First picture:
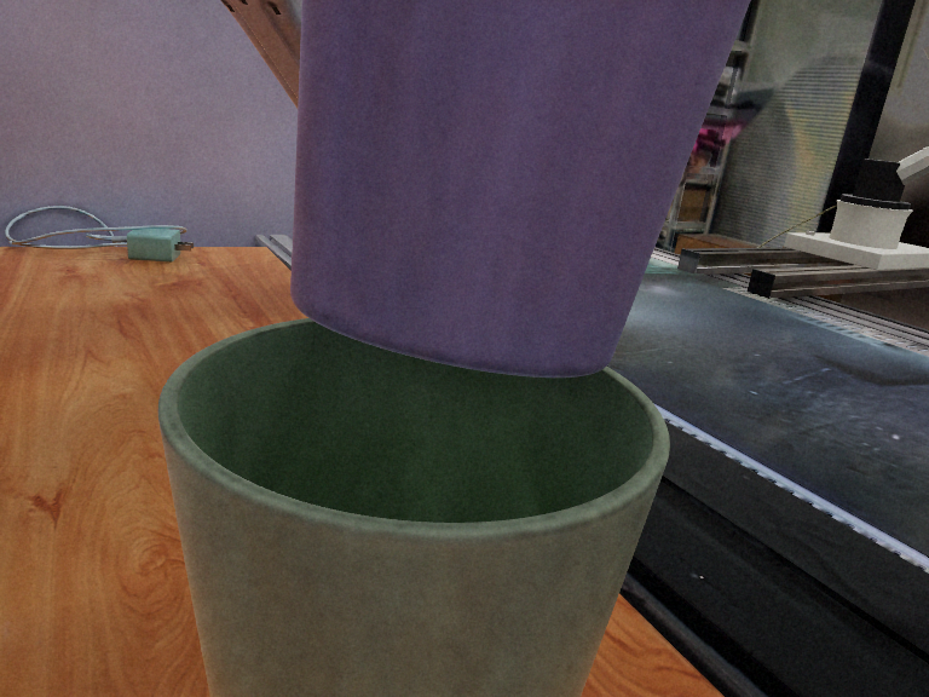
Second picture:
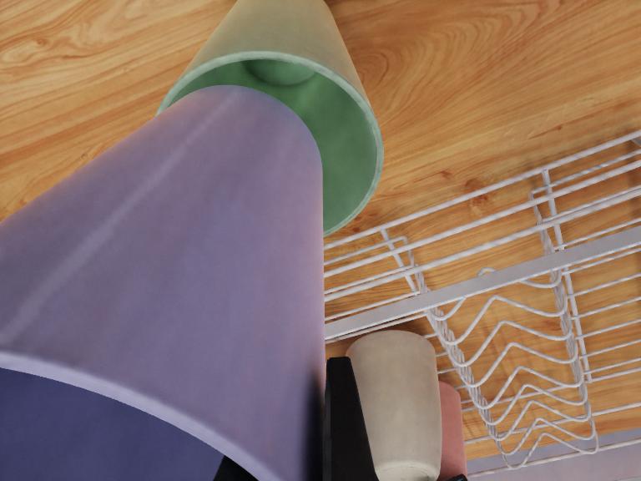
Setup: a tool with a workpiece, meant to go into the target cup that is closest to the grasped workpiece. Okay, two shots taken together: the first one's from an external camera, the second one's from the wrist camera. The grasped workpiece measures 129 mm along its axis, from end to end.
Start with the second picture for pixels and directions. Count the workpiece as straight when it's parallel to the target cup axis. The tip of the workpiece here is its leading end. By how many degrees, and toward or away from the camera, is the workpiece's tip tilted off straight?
5.1 degrees, away from the camera.

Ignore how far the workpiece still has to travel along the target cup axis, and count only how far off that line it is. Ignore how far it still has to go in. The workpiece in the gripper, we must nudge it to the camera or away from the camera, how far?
Away from the camera, 2.9 mm.

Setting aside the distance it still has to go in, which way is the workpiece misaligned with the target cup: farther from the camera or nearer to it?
Nearer

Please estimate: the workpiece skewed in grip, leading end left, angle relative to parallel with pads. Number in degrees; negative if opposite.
-3.3
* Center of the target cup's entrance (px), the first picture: [423, 387]
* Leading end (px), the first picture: [450, 330]
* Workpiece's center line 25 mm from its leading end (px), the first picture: [478, 200]
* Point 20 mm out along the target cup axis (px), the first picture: [432, 280]
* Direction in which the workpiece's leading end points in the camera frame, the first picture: [-0.21, 0.96, 0.21]
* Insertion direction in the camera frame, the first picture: [-0.10, 0.94, 0.34]
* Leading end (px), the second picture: [239, 165]
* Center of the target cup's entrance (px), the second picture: [268, 164]
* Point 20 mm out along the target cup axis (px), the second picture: [264, 196]
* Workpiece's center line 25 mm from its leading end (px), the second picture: [222, 201]
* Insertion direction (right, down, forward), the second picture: [-0.01, -0.67, 0.74]
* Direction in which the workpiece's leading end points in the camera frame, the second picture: [0.10, -0.58, 0.81]
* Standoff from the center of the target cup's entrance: 8.0 mm
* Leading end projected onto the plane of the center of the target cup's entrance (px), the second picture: [241, 153]
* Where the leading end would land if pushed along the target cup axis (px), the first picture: [446, 369]

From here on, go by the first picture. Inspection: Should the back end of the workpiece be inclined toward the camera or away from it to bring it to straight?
The back end should be inclined 7.1° toward the camera.

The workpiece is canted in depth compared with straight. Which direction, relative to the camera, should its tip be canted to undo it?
Away from the camera
